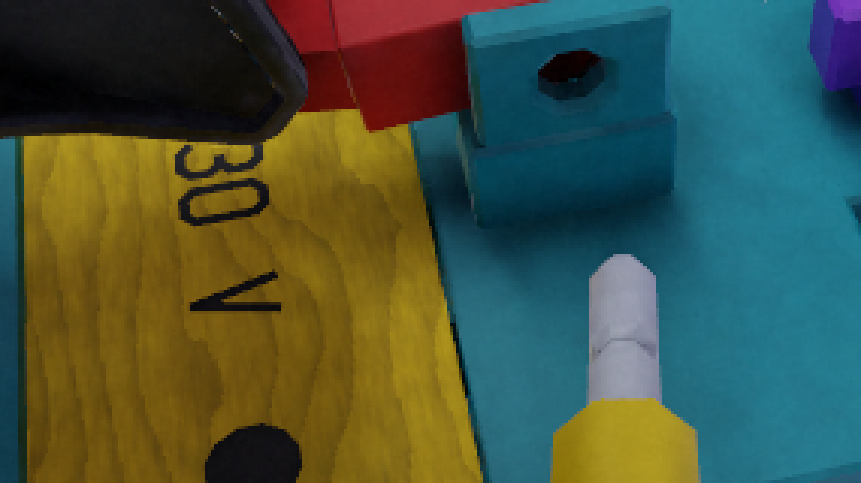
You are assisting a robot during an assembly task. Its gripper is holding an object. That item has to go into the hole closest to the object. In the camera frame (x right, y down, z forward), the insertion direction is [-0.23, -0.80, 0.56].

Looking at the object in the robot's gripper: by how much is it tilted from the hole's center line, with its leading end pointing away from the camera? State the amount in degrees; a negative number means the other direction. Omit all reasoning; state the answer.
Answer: 22
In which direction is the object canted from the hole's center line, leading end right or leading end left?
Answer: right
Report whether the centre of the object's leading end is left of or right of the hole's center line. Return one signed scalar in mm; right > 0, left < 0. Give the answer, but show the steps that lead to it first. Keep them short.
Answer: Leading end at [622, 269], hole at [574, 81]
Gap along the axis ≈ 33.1 mm
Pushed straight in, it lands at [569, 78]
Its miss has a component of 3.8 px left
Scale that way ≈ 7.23 px/mm
Offset = 3.8 / 7.23 = 0.5 mm
=> -0.5
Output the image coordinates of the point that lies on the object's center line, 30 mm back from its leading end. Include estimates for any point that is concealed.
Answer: [624, 425]
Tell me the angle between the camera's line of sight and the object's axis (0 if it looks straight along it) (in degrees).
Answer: 34°
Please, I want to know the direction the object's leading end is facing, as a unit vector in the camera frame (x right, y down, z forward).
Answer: [-0.01, -0.56, 0.83]
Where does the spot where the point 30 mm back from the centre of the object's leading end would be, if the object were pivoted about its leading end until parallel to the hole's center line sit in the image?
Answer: [681, 479]
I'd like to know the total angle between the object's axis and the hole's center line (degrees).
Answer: 24°
